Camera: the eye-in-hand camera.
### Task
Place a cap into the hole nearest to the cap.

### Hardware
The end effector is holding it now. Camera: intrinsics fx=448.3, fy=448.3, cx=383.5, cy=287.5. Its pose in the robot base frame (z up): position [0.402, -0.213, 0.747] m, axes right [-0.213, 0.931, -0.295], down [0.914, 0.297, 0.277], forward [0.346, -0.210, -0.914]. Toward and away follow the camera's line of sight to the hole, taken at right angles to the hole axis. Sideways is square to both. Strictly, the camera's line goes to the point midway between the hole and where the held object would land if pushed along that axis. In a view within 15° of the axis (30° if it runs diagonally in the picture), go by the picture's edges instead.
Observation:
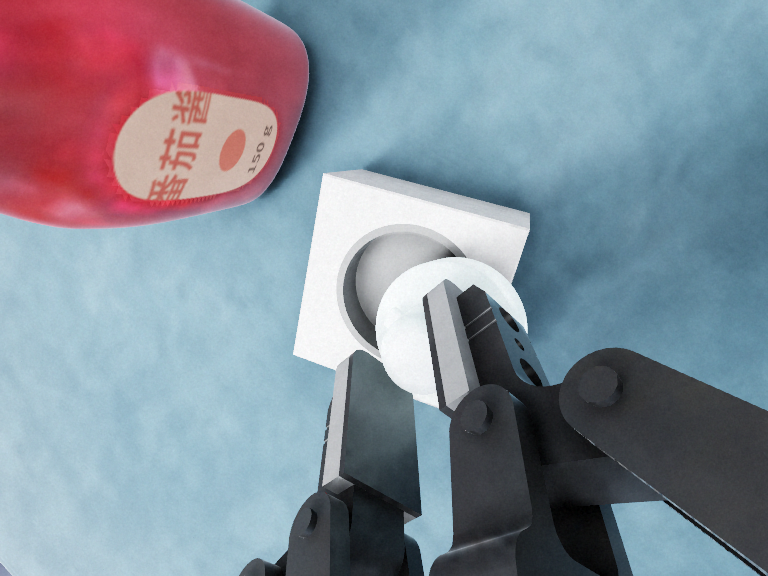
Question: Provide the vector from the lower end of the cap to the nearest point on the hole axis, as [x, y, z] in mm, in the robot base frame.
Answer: [-1.0, -18.7, 0.0]
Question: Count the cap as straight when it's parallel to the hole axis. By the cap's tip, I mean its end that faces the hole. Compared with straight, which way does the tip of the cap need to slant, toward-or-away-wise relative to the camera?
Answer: Toward the camera
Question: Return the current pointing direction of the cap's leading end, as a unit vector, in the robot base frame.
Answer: [0.09, 0.16, -0.98]
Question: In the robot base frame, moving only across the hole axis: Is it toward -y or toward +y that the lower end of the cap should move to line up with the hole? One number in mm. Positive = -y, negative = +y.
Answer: 18.7
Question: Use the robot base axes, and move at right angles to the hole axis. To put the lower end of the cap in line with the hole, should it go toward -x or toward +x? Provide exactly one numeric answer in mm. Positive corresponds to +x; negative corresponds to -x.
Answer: -1.0
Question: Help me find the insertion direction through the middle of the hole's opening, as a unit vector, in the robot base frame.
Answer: [0.00, 0.00, -1.00]
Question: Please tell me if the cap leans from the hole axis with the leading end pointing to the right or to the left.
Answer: right
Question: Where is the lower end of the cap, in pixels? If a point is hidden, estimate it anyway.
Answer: (456, 325)
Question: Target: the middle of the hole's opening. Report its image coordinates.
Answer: (405, 298)
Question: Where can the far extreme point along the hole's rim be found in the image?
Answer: (375, 348)
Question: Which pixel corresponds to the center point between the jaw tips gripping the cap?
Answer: (418, 359)
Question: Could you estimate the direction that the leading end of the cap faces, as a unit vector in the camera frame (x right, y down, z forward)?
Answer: [0.42, -0.14, 0.90]
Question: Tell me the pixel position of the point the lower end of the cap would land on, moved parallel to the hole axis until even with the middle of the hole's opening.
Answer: (459, 318)
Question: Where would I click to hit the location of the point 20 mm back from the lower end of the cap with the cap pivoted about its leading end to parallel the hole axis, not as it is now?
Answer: (445, 351)
